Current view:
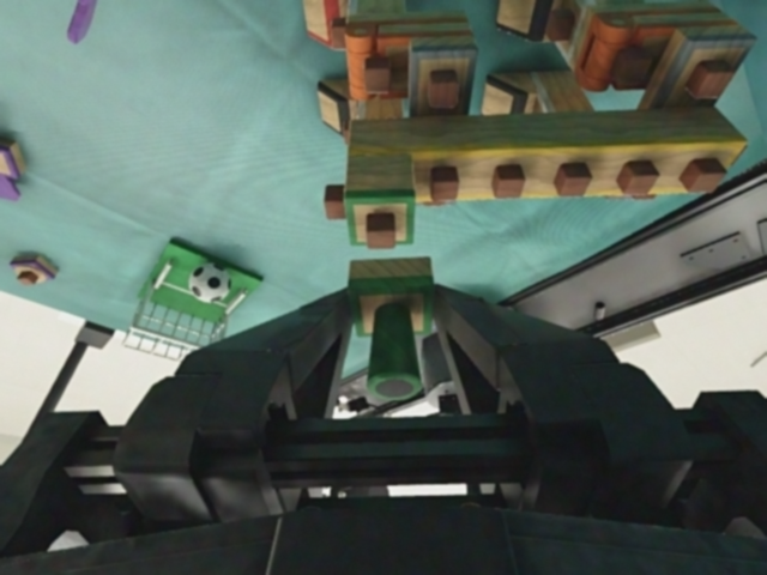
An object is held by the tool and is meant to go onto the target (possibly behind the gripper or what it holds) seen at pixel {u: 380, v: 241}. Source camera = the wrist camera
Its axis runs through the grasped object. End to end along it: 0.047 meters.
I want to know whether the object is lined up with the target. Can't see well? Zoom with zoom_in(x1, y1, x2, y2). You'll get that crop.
zoom_in(320, 160, 570, 410)
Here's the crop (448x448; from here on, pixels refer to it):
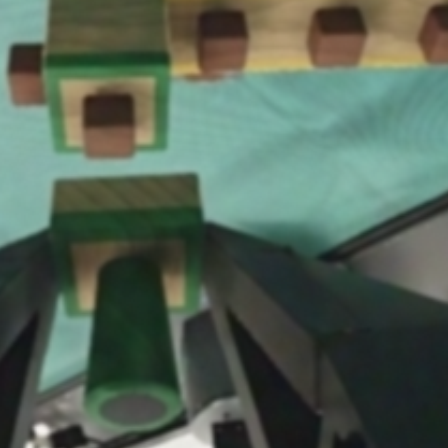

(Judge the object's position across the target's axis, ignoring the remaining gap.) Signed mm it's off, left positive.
-4.3 mm

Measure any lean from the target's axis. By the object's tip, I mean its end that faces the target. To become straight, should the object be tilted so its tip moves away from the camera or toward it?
It should be tilted so its tip moves toward the camera.

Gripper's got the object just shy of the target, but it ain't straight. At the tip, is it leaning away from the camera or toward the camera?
Away

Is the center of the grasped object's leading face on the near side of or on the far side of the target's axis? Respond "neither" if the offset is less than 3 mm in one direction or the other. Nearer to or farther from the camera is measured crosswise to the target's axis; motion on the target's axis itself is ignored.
neither

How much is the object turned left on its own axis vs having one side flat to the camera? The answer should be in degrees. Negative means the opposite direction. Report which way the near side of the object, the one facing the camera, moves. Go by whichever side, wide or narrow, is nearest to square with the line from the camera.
2
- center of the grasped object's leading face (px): (128, 221)
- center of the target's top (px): (109, 145)
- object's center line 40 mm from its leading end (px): (132, 376)
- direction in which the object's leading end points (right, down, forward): [0.00, -0.75, 0.66]
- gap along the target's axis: 24.3 mm
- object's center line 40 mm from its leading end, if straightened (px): (133, 383)
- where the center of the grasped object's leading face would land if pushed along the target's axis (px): (126, 143)
